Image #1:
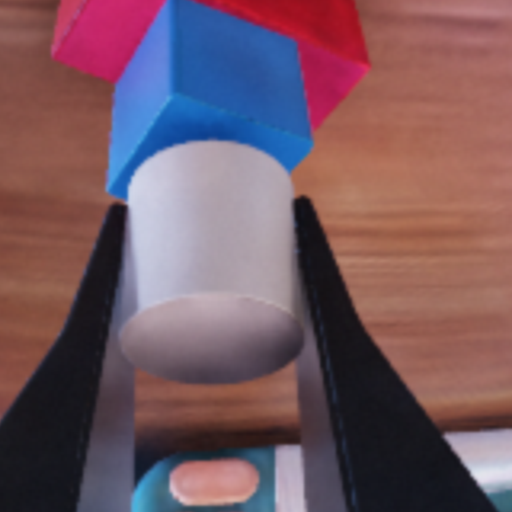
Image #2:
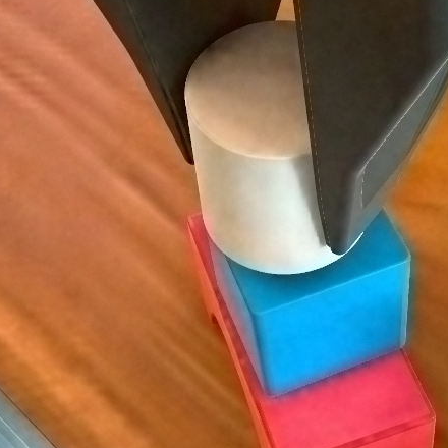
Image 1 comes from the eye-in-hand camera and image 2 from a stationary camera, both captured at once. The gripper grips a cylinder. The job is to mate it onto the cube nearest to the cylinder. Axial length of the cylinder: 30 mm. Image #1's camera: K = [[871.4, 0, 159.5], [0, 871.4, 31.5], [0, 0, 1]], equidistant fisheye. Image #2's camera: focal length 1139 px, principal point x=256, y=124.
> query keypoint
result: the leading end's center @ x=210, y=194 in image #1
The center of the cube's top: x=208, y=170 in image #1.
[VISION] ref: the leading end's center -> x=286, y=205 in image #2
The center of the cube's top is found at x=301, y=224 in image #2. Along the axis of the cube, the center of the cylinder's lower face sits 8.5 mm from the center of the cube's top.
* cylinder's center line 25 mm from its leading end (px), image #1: x=212, y=318
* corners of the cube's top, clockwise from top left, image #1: x=172, y=91, x=318, y=143, x=237, y=235, x=103, y=194
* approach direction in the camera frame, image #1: [0.02, -0.63, 0.77]
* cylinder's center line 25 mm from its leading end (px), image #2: x=280, y=106
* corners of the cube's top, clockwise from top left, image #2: x=196, y=192, x=346, y=140, x=414, y=258, x=251, y=317
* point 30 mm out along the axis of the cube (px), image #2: x=293, y=110
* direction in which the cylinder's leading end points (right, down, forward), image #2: [0.06, 0.66, 0.75]
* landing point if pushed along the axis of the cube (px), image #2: x=288, y=234
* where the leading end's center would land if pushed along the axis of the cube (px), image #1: x=209, y=158

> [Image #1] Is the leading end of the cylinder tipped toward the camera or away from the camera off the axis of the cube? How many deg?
toward, 1°

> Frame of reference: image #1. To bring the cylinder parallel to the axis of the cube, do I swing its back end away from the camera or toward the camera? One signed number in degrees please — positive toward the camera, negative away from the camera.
1

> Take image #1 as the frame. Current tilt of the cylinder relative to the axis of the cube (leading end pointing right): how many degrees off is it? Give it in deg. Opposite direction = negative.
1

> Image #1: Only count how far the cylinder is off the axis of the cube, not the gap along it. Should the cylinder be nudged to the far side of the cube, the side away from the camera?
Yes

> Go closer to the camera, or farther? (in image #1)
Farther.

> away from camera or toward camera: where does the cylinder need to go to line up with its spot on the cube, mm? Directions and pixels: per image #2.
away from camera, 2.1 mm

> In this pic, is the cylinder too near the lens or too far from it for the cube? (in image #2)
Too near
